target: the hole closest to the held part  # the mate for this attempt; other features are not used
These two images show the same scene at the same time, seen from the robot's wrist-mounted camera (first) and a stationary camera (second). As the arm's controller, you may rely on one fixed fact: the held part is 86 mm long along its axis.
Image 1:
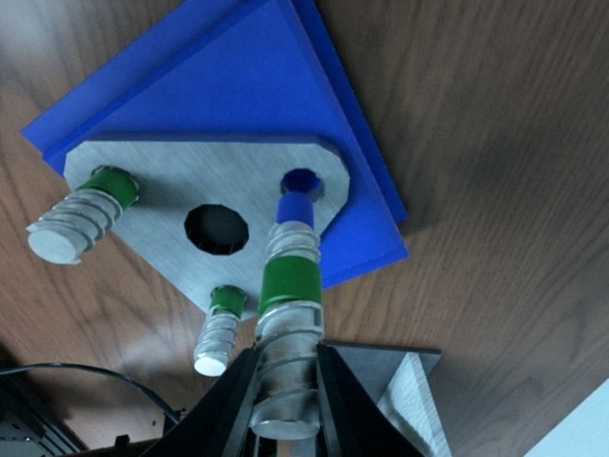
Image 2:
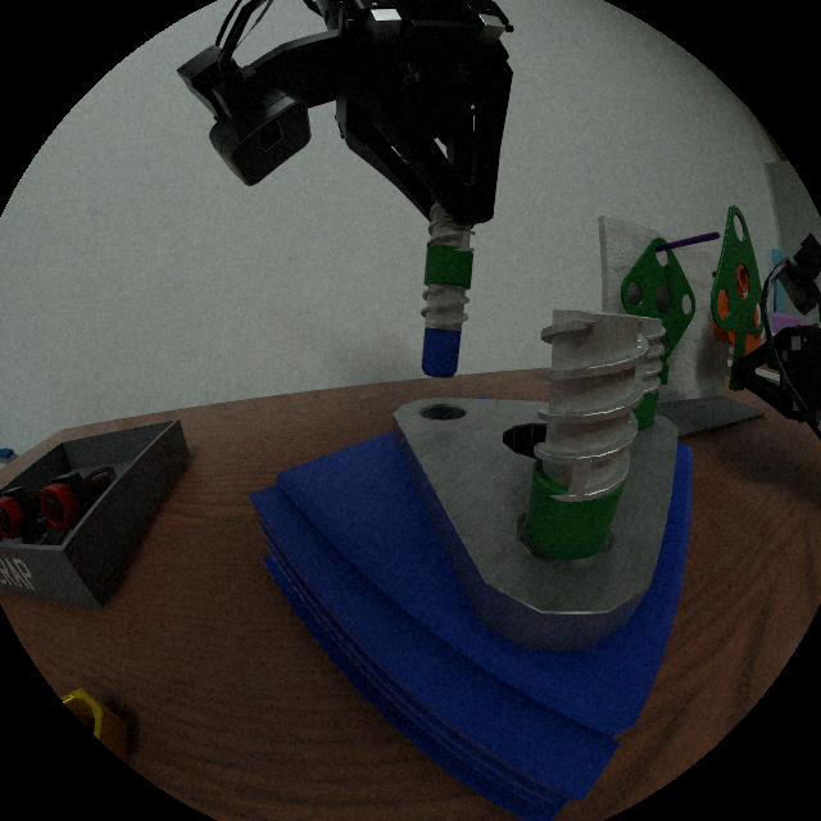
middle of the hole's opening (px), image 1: (301, 189)
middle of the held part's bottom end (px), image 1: (295, 203)
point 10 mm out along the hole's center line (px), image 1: (301, 199)
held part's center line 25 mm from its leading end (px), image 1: (293, 244)
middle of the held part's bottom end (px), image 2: (438, 375)
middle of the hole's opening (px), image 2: (443, 411)
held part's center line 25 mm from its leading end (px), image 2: (444, 318)
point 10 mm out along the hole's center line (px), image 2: (443, 390)
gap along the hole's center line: 18 mm
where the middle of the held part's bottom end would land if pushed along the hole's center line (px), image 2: (439, 413)
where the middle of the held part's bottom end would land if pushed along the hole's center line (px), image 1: (296, 183)

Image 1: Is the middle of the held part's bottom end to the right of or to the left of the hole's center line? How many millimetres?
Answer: 3 mm left

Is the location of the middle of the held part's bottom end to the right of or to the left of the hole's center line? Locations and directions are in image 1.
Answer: left

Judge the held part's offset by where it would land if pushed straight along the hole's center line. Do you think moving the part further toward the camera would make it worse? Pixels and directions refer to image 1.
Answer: Yes

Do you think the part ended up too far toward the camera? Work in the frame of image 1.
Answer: Yes

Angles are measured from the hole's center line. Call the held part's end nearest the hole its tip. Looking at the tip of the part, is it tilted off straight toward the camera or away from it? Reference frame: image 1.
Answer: Toward
